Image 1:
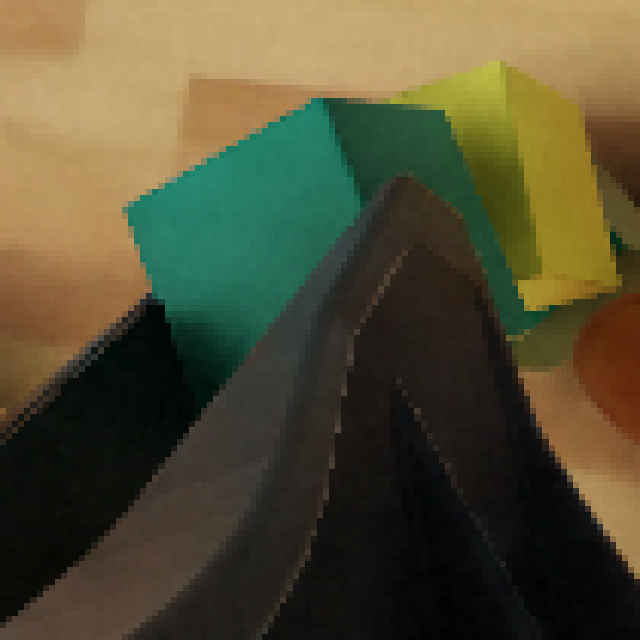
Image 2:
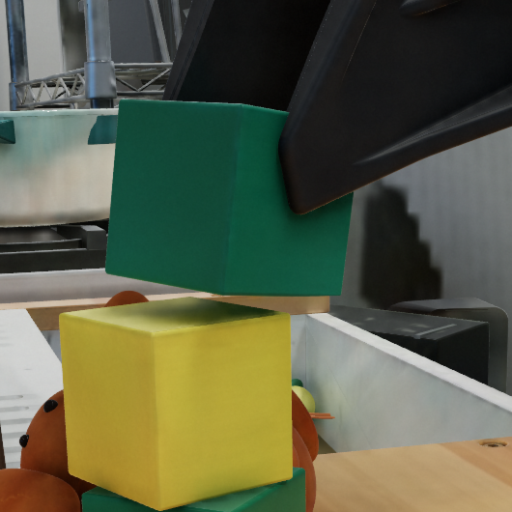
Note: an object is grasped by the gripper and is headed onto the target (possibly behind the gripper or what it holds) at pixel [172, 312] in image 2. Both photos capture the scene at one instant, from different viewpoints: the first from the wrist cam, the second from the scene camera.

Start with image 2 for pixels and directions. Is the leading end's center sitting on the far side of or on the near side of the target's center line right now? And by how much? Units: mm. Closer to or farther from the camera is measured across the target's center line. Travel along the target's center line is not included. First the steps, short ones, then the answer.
Image 2: leading end at (223, 286), target at (172, 312)
Image 1: leading end at (395, 262), target at (419, 195)
Let g be the gap along the axis, d the offset away from image 2's camera, and s the offset to the right in image 2
s ≈ 8.7 mm
In image 2 it looks 4.2 mm out along the axis: 0.99 g + 0.15 d = 4.2
In image 1 it looks 0.7 mm out along the axis: 0.48 g - 0.87 d + 0.1 s = 0.7
Solving: g = 3.9 mm, d = 2.3 mm
Answer: far side, 2.3 mm

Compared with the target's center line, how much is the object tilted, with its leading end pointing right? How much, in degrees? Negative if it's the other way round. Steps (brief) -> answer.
Leading end at (223, 286)
20 mm back along its center line: (235, 166)
If it were straight, that would be at (219, 166)
The difference has a component of 15.7 px right
At about 5.98 px/mm, that's 15.7 / 5.98 = 2.6 mm
Its rear end leans asin(2.6 / 20) = 7° that way, so its leading end points left
Answer: -7

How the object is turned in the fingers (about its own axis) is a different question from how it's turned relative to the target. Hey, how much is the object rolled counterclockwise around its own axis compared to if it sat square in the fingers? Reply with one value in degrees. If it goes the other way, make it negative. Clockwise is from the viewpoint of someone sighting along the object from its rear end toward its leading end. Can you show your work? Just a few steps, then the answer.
Across its leading end, its midline runs from (166, 276) to (285, 297)
Square in the fingers, that would run from (168, 276) to (282, 297)
So it's rolled about 3° counterclockwise
Answer: 3

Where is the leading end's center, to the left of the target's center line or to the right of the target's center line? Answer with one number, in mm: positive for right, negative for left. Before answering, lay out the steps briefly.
Leading end at (223, 286), target at (172, 312)
Gap along the axis ≈ 3.9 mm
Pushed straight on, it lands at (223, 309)
Its miss has a component of 51.1 px right
Scale that way ≈ 5.85 px/mm
Offset = 51.1 / 5.85 = 8.7 mm
Answer: 8.7

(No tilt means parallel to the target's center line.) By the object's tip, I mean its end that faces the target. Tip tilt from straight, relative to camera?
3° toward the camera.

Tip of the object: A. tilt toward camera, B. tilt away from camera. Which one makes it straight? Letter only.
B

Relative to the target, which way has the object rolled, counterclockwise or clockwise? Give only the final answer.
counterclockwise
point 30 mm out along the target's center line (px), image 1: (290, 160)
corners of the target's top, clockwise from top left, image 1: (305, 123), (500, 55), (547, 275), (340, 329)
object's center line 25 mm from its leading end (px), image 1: (284, 277)
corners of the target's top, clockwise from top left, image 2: (55, 312), (191, 295), (293, 312), (151, 333)
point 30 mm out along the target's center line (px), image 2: (165, 130)
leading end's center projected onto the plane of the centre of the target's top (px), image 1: (409, 264)
